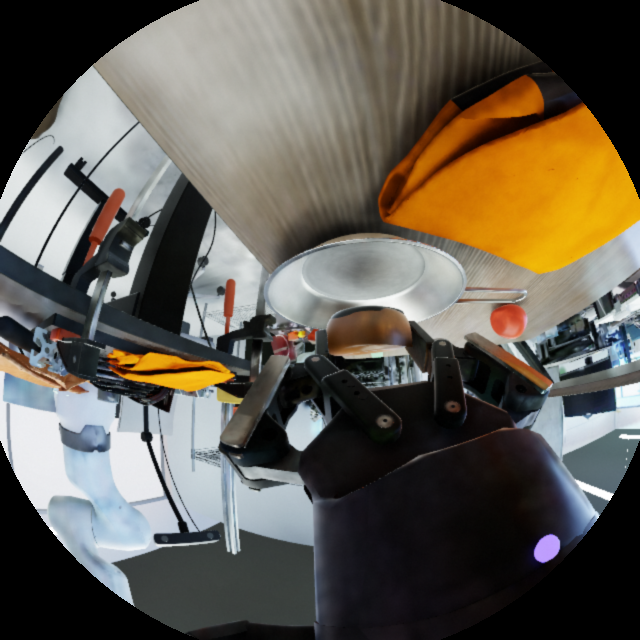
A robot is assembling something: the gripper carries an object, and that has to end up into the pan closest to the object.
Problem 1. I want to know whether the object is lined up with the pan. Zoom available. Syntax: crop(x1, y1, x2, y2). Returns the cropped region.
crop(210, 120, 540, 450)
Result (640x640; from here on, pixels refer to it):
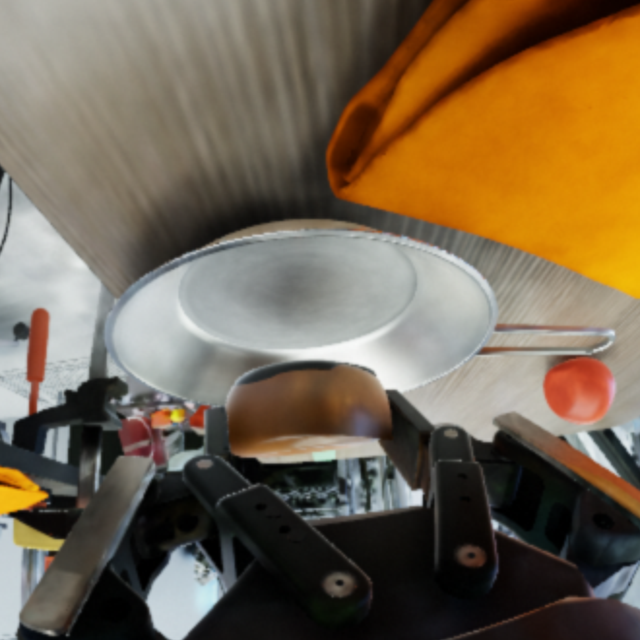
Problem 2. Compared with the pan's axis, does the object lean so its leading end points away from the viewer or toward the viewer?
toward
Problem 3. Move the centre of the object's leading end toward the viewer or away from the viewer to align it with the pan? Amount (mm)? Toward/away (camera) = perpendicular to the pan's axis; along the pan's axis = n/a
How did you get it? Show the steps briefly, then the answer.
Leading end at (304, 372), pan at (303, 354)
Gap along the axis ≈ 3.2 mm
Pushed straight in, it lands at (303, 364)
Its miss has a component of 10.3 px away from the viewer
Scale that way ≈ 1.08 px/mm
Offset = 10.3 / 1.08 = 9.5 mm
=> 9.5 mm toward
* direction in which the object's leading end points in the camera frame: [-0.05, -0.98, 0.21]
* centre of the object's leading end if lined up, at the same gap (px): (304, 362)
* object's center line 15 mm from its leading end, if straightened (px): (307, 411)
